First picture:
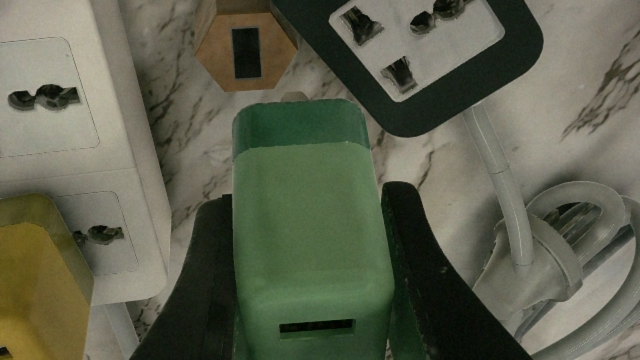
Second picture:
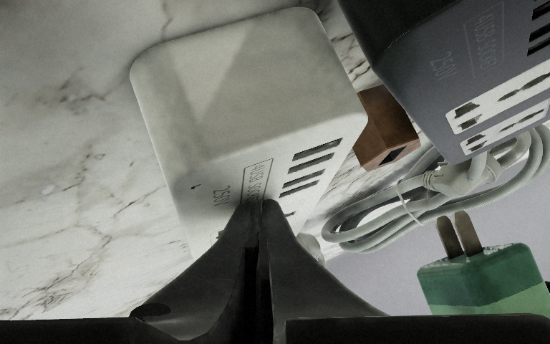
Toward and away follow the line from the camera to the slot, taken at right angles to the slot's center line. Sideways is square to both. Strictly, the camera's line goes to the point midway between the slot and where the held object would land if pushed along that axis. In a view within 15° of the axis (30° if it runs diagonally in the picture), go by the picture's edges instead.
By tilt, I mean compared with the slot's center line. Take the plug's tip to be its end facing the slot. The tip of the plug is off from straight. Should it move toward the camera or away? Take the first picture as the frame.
away

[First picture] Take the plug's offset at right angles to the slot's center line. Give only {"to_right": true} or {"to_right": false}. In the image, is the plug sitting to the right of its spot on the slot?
{"to_right": true}

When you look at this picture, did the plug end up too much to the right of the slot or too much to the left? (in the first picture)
right

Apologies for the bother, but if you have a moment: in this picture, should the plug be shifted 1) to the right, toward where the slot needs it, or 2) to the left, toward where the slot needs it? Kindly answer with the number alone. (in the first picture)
2

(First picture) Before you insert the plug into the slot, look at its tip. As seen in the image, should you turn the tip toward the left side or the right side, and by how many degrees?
The left side, 2 degrees

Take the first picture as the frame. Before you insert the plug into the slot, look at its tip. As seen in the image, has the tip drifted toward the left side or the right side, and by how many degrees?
The right side, 2 degrees

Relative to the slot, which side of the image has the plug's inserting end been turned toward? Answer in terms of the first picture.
Right
